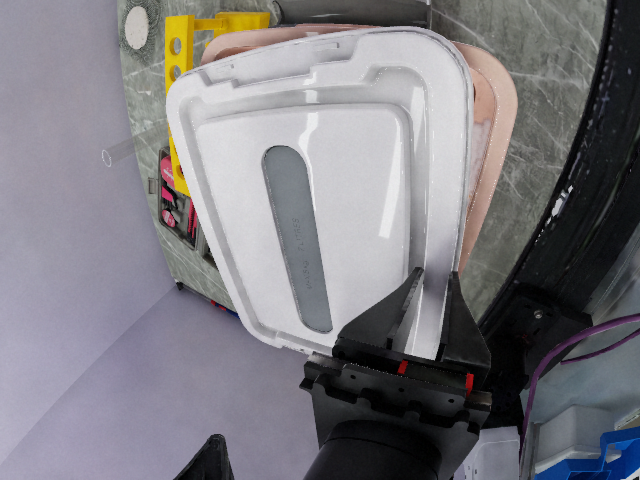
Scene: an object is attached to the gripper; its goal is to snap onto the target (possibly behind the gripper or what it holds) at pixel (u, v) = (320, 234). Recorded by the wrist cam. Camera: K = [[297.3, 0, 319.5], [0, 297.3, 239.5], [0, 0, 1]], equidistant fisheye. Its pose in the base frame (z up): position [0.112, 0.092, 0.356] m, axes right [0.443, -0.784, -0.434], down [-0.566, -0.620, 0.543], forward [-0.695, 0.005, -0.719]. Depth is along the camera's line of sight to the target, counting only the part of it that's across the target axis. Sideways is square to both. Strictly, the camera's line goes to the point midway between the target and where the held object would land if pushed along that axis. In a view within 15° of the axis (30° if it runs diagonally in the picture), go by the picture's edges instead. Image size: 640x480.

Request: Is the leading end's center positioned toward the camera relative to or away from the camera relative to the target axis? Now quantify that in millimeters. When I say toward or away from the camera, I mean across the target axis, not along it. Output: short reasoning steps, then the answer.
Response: Leading end at (312, 246), target at (320, 234)
Gap along the axis ≈ 3.7 mm
Pushed straight on, it lands at (314, 243)
Its miss has a component of 10.7 px away from the camera
Scale that way ≈ 0.93 px/mm
Offset = 10.7 / 0.93 = 11.5 mm
Answer: Away, 11.5 mm
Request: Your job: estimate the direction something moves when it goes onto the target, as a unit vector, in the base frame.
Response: [0.00, 0.00, -1.00]
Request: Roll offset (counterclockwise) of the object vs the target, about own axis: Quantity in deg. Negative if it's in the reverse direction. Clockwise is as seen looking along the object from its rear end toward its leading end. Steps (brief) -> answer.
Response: Across its leading end, its midline runs from (214, 228) to (457, 270)
Matched to the target, that would run from (209, 210) to (450, 292)
So it's rolled about 11° counterclockwise
Answer: 11
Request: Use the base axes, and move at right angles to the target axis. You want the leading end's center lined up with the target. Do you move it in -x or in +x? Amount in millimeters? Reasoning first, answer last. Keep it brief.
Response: Move right ≈ -0.6 mm, along [-0.02, -1.00, 0.00]
Move away from the camera ≈ -11.5 mm, along [-1.00, 0.02, 0.00]
x: -0.6 × -0.02 + -11.5 × -1.0 = 11.5 mm
Answer: +x, 11.5 mm
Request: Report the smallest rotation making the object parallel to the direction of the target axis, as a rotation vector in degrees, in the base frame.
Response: [0, 0, 0]
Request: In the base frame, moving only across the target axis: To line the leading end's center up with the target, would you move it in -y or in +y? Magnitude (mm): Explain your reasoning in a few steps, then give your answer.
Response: Move right ≈ -0.6 mm, along [-0.02, -1.00, 0.00]
Move away from the camera ≈ -11.5 mm, along [-1.00, 0.02, 0.00]
y: -0.6 × -1.0 + -11.5 × 0.02 = 0.4 mm
Answer: +y, 0.4 mm
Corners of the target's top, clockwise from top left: (196, 36), (530, 61), (408, 375), (237, 304)
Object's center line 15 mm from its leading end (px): (303, 257)
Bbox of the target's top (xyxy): [196, 36, 530, 375]
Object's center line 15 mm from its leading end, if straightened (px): (303, 257)
